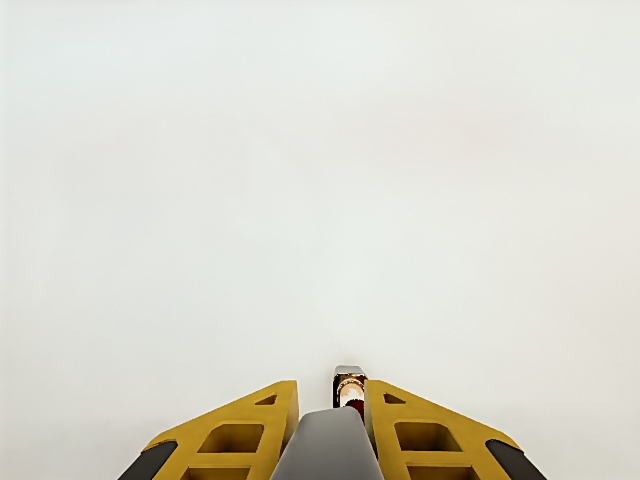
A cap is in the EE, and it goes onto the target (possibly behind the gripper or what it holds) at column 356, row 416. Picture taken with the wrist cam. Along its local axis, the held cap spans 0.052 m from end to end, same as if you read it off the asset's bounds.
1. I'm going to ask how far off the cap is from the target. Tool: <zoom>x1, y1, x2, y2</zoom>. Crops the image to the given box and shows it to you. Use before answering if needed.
<zoom>260, 330, 410, 480</zoom>
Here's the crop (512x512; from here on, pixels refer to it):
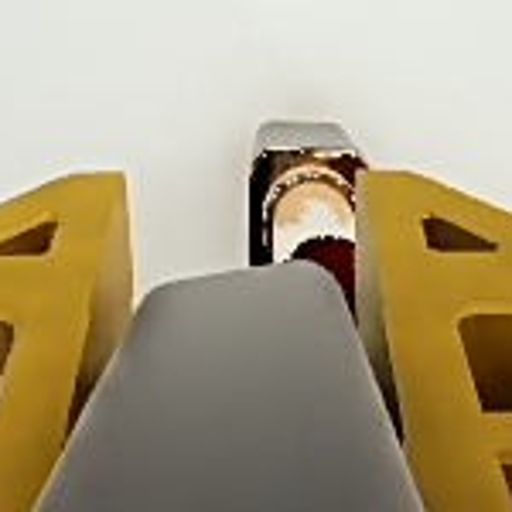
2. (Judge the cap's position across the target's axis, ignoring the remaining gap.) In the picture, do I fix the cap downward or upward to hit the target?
Fix it upward in the picture.
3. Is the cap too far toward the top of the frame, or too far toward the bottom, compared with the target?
Too far toward the bottom
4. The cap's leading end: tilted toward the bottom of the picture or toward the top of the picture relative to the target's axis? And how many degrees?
down, 2°
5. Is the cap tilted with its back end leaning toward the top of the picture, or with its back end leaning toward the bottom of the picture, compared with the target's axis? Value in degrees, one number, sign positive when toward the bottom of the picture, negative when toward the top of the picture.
-2
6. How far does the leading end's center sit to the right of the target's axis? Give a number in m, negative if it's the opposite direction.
-0.0063
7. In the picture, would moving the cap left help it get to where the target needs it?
No
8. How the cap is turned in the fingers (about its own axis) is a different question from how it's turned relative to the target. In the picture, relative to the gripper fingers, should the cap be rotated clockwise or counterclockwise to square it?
It should be rotated clockwise.
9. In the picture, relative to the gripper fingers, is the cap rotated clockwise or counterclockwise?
It's rotated counterclockwise.
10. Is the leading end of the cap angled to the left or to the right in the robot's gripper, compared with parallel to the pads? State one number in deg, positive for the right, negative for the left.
0
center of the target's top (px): (329, 294)
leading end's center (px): (249, 393)
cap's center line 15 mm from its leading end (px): (247, 470)
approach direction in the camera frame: [0.06, 0.30, 0.95]
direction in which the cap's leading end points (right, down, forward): [0.05, 0.33, 0.94]
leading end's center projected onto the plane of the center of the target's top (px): (253, 325)
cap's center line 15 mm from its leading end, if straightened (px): (244, 480)
